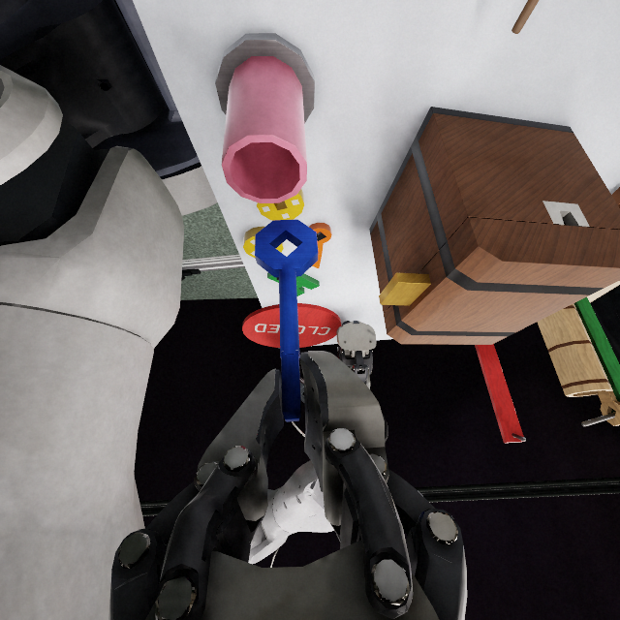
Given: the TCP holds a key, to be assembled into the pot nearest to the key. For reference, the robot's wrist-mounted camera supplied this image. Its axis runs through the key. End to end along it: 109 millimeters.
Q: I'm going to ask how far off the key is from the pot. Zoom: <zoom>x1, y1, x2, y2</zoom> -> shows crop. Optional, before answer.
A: <zoom>100, 60, 430, 390</zoom>
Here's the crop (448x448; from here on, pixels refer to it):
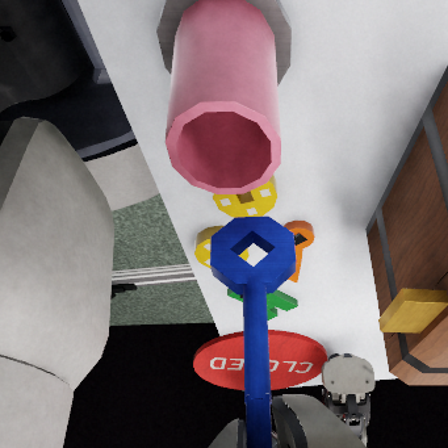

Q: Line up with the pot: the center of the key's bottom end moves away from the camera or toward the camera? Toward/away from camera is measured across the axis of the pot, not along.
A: toward

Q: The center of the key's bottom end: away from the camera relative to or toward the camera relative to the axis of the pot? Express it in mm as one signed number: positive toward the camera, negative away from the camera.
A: -17.5

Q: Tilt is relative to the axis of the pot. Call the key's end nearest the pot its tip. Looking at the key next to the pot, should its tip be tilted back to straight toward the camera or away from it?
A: Its tip should be tilted back toward the camera.

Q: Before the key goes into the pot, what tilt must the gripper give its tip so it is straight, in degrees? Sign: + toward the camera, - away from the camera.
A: +2°

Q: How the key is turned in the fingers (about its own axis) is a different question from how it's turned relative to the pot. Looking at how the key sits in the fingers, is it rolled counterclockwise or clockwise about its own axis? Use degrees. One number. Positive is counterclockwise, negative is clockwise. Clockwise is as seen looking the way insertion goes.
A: -1

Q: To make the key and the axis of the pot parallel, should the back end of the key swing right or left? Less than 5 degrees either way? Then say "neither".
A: neither

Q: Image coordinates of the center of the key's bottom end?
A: (252, 222)

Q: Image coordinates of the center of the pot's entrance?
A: (224, 153)

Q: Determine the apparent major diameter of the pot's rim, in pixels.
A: 97 px

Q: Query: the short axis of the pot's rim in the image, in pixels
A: 77 px

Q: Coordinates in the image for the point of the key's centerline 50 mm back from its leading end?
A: (255, 324)

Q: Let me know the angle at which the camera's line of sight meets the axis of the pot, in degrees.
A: 41 degrees

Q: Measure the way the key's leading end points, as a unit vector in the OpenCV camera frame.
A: [-0.06, -0.88, 0.46]

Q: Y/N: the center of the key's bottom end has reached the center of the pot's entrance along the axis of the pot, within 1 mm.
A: no

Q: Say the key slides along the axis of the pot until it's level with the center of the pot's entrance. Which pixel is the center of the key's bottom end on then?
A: (251, 186)

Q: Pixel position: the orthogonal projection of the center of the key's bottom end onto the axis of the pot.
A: (224, 191)

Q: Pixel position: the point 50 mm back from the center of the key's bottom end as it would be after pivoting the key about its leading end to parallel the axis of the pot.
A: (254, 326)
